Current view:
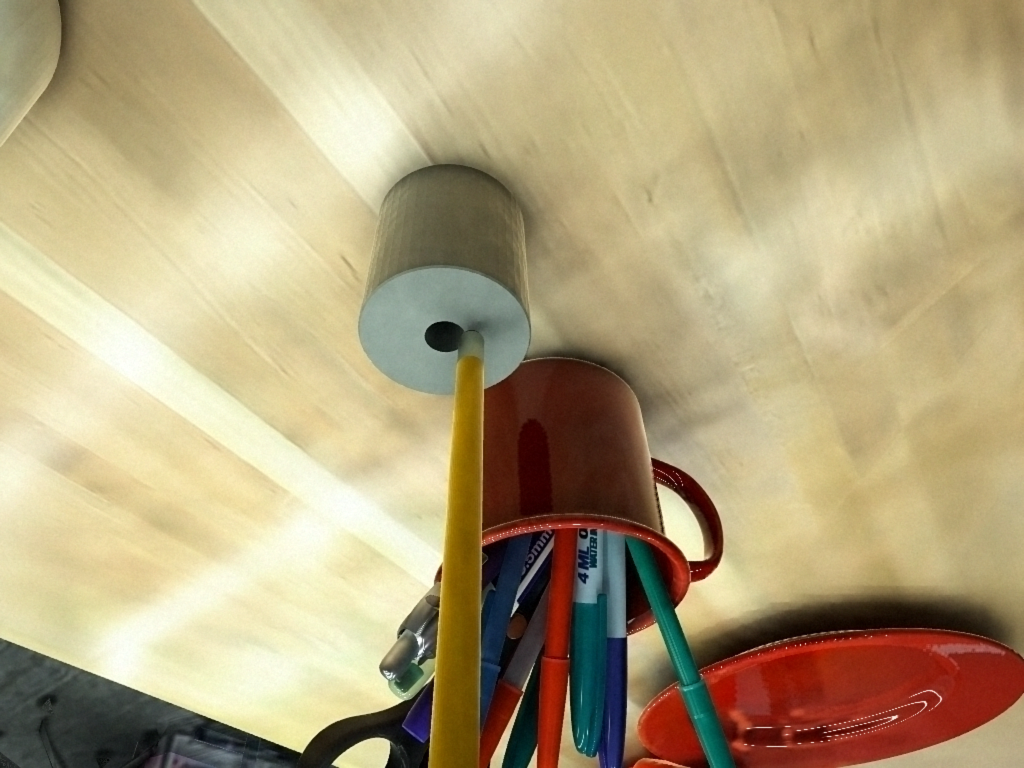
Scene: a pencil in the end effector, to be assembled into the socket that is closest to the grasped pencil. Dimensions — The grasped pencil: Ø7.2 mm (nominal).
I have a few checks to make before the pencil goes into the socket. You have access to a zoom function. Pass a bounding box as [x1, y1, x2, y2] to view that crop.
[400, 270, 540, 410]
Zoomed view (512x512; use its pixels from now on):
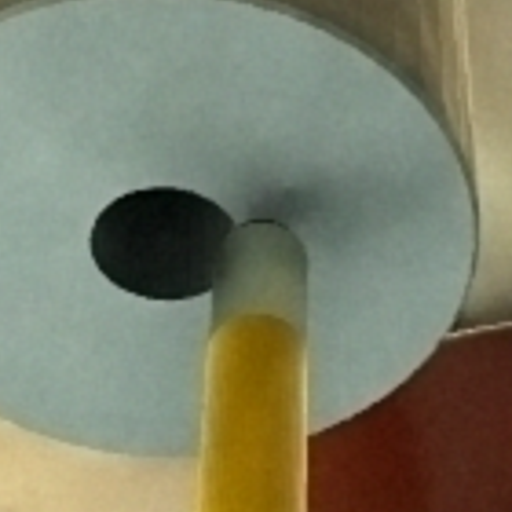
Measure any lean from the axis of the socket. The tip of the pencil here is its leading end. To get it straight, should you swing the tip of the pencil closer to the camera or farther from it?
closer
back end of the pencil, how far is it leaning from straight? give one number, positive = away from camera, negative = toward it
-11°
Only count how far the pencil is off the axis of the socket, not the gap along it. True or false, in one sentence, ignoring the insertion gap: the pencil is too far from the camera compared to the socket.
False, it is not too far from the camera.
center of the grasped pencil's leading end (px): [262, 249]
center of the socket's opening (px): [165, 245]
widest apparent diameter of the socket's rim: 152 px
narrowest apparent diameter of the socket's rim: 113 px
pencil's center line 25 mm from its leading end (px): [254, 434]
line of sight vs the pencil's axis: 30 degrees
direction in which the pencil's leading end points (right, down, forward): [-0.03, -0.56, 0.83]
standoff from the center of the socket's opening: 3.3 mm
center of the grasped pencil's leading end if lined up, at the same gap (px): [164, 273]
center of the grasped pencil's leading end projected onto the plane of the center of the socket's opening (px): [262, 221]
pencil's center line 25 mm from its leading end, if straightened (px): [257, 489]
